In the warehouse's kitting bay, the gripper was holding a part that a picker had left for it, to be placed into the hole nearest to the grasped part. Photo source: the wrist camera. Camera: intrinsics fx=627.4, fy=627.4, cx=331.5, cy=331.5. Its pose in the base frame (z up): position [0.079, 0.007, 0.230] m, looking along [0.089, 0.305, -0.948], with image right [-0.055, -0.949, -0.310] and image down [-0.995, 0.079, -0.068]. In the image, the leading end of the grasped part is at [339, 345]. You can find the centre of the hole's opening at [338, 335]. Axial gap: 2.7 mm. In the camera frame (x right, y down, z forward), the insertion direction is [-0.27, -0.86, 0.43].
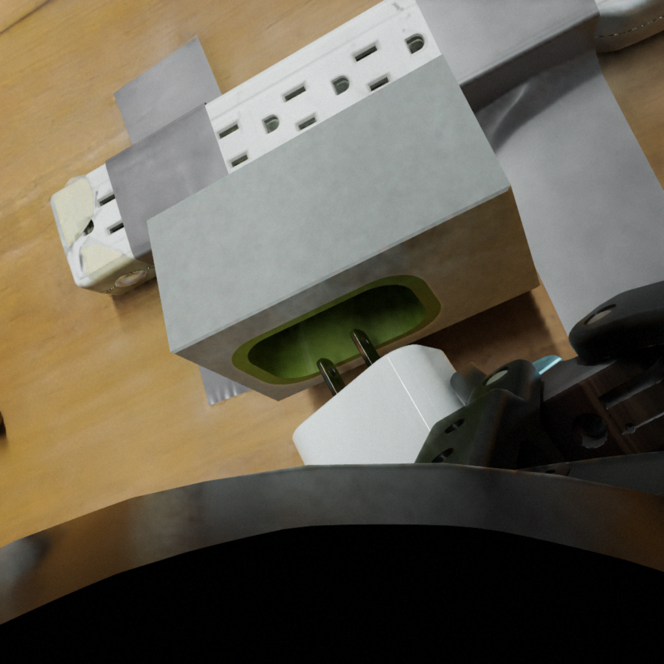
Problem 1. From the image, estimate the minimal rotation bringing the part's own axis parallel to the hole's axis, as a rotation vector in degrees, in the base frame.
[-3, 1, -10]
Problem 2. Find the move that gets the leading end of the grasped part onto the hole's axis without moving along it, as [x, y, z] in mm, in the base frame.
[0.1, -0.6, -0.3]
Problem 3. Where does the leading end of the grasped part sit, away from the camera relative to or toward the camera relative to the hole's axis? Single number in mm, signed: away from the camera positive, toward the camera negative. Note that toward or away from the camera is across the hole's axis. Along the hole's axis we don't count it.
0
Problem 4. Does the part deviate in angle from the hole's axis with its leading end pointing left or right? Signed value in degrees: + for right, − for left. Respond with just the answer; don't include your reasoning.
-11
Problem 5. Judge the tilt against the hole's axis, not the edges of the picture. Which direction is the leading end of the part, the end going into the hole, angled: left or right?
left
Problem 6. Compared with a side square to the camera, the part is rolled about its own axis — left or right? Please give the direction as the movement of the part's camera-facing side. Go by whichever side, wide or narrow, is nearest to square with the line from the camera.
left
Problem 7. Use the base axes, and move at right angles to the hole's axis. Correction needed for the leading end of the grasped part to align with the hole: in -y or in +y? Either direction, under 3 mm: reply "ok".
ok
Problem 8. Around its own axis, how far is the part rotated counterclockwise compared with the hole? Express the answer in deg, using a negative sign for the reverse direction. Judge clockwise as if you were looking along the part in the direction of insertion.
15
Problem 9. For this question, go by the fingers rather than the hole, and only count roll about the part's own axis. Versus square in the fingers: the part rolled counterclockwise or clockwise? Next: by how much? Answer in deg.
17 degrees counterclockwise
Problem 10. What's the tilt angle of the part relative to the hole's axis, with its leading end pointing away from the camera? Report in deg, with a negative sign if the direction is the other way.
1
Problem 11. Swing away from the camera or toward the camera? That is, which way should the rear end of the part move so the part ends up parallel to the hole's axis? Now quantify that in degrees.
1 degree away
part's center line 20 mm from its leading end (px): [374, 408]
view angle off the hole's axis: 65 degrees
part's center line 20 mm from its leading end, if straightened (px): [361, 414]
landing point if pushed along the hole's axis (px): [336, 336]
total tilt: 11 degrees
